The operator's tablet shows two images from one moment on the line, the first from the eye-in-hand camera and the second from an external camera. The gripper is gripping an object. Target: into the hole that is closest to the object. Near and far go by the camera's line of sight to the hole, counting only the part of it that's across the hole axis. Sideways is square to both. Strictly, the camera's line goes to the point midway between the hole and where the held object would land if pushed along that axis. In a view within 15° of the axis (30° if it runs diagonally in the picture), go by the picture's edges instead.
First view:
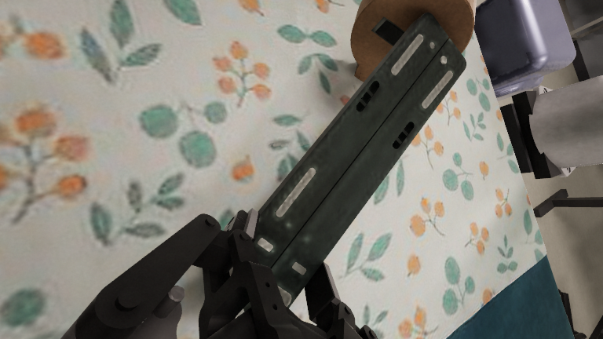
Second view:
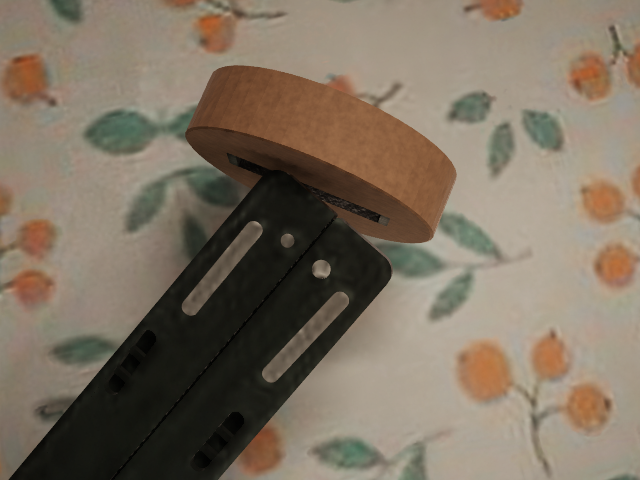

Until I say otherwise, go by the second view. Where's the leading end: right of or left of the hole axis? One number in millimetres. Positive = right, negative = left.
14.8
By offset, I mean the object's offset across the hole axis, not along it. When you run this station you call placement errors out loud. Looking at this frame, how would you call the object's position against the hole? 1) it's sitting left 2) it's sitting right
2
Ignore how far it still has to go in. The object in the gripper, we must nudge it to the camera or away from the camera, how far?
Away from the camera, 28.8 mm.
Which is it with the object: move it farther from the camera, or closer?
Move it farther from the camera, 28.8 mm.
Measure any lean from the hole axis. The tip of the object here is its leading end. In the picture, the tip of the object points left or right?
right
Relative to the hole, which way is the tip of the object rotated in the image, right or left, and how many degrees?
Right, 17 degrees
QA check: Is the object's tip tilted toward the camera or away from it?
The tip is tilted 15° toward the camera.
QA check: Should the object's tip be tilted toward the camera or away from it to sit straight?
The tip should be tilted 15° away from the camera.
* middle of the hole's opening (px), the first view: (404, 43)
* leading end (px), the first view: (442, 41)
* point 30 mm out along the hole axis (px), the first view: (399, 67)
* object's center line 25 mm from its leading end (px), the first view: (426, 61)
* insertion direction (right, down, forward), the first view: [0.28, -0.92, 0.27]
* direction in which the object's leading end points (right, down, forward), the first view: [0.62, -0.77, 0.14]
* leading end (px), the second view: (338, 215)
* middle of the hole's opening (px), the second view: (307, 189)
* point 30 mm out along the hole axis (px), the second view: (279, 257)
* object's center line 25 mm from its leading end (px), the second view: (295, 266)
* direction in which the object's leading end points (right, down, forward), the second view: [0.64, -0.76, -0.09]
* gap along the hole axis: 10.5 mm
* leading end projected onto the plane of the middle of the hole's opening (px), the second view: (348, 190)
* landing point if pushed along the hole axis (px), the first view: (443, 32)
